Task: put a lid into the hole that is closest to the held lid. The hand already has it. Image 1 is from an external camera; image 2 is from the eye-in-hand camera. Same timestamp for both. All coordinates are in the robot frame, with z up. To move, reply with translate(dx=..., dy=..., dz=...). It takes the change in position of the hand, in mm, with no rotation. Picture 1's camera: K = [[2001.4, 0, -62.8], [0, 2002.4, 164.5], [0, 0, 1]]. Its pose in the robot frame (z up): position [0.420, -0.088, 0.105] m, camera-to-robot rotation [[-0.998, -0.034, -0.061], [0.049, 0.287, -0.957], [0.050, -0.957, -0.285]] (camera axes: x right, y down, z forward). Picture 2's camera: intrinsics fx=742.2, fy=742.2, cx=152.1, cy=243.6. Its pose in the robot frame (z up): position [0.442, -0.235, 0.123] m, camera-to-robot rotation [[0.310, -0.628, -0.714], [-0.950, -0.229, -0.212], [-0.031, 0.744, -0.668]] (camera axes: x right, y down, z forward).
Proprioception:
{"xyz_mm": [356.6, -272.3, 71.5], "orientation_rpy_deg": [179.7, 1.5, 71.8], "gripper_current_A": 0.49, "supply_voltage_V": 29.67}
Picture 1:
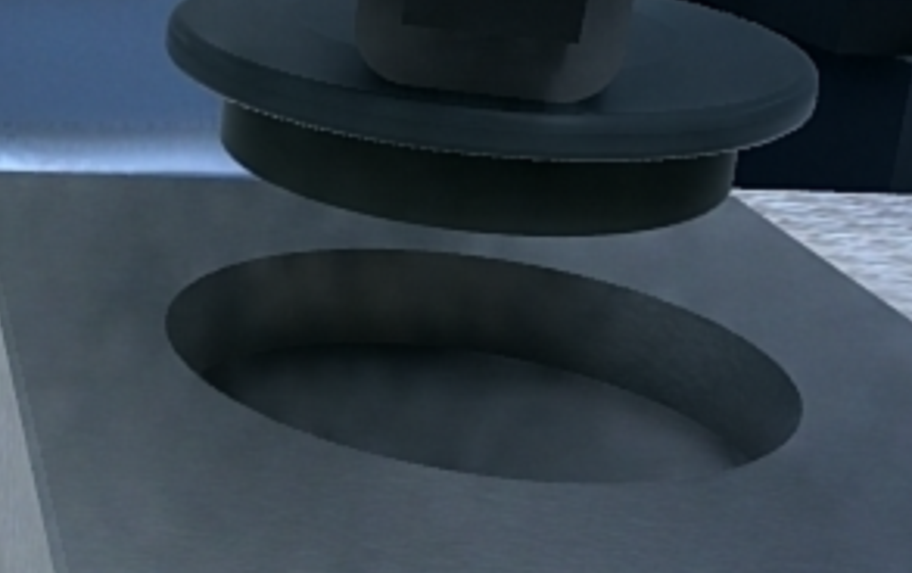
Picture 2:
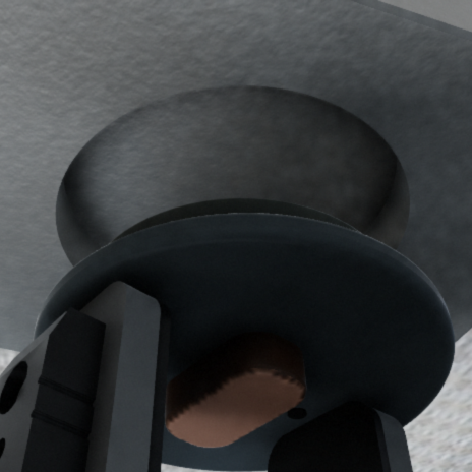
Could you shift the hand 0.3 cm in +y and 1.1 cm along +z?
translate(dx=0.0, dy=3.0, dz=11.0)

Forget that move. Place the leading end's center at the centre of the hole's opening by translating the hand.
translate(dx=-3.6, dy=-1.3, dz=-21.1)
